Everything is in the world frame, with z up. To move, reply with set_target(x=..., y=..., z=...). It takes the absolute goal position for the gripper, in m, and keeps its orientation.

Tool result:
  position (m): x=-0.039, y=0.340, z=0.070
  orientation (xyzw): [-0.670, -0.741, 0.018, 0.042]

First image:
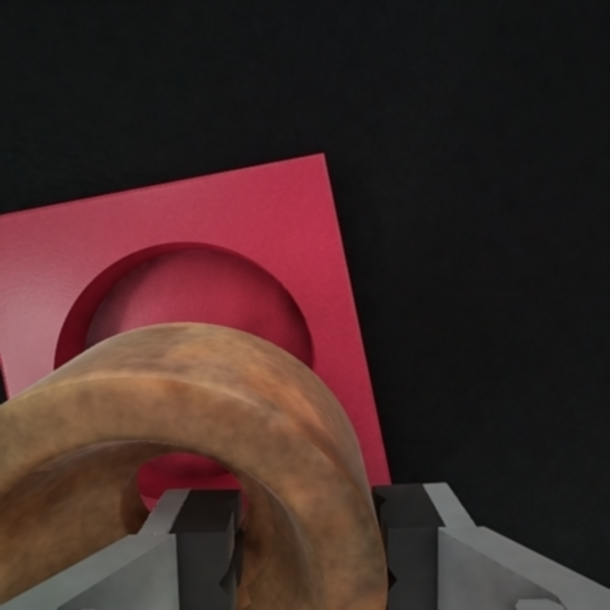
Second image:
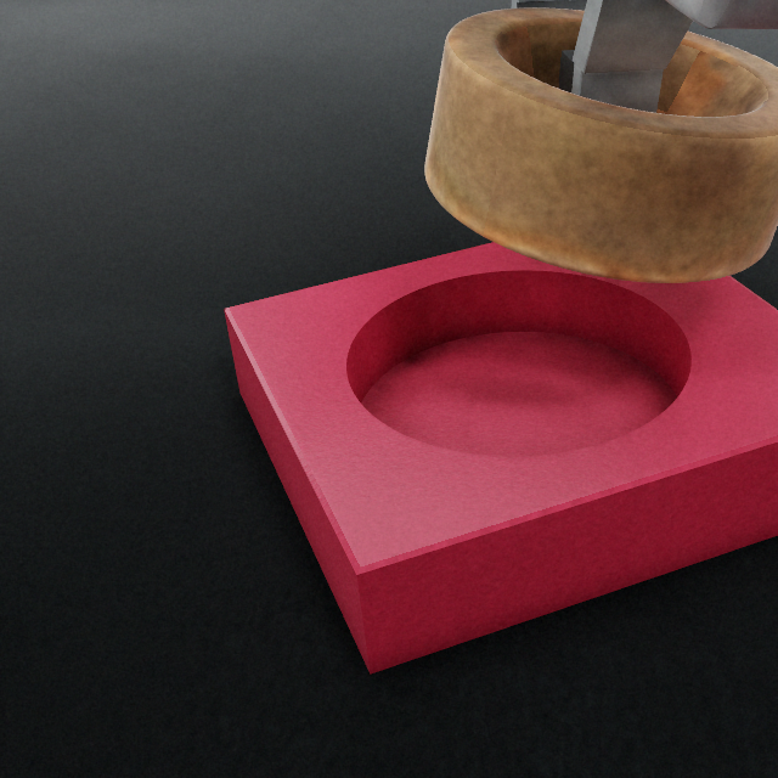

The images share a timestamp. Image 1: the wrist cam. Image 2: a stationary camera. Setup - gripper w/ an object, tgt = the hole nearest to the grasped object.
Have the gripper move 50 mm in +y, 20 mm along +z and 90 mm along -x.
set_target(x=-0.129, y=0.390, z=0.090)
